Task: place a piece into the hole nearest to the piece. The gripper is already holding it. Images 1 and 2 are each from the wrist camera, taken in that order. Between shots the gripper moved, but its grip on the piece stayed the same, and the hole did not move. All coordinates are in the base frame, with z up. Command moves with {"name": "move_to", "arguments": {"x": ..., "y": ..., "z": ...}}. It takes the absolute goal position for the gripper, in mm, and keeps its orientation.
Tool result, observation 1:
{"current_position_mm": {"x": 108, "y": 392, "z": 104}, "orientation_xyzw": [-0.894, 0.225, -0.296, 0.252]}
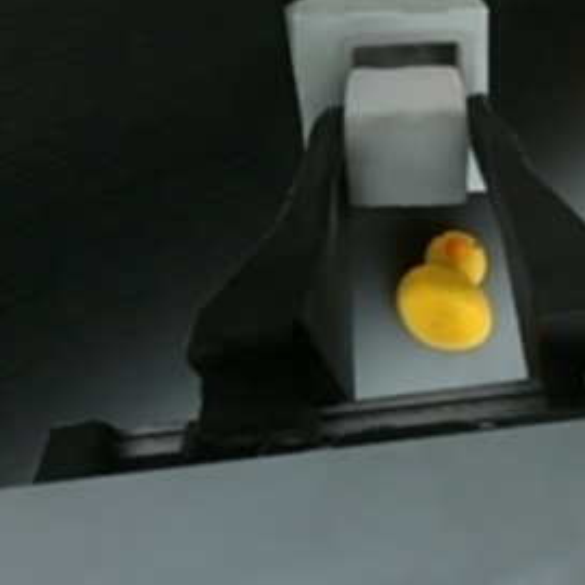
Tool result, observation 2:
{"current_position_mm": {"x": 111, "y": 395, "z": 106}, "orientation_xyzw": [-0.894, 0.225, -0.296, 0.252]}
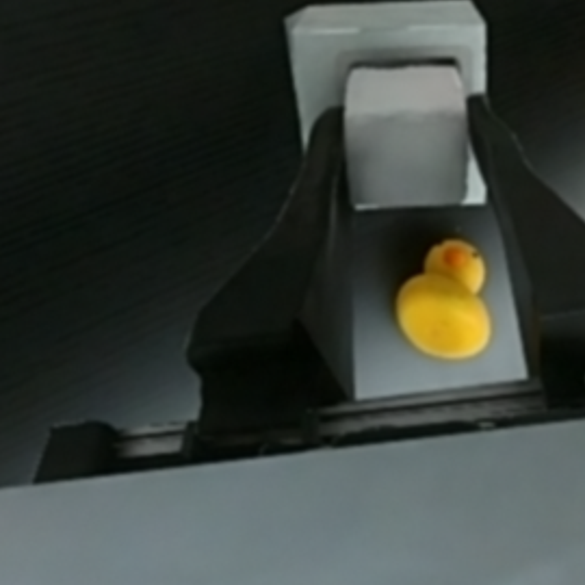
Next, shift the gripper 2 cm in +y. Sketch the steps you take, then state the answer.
Now at {"x": 111, "y": 395, "z": 106}
Move by {"x": 0, "y": 20, "z": 0}
x: 111 + 0 = 111
y: 395 + 20 = 415
z: 106 + 0 = 106
Final answer: {"name": "move_to", "arguments": {"x": 111, "y": 415, "z": 106}}
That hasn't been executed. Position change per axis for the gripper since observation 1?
{"x": 3, "y": 3, "z": 2}
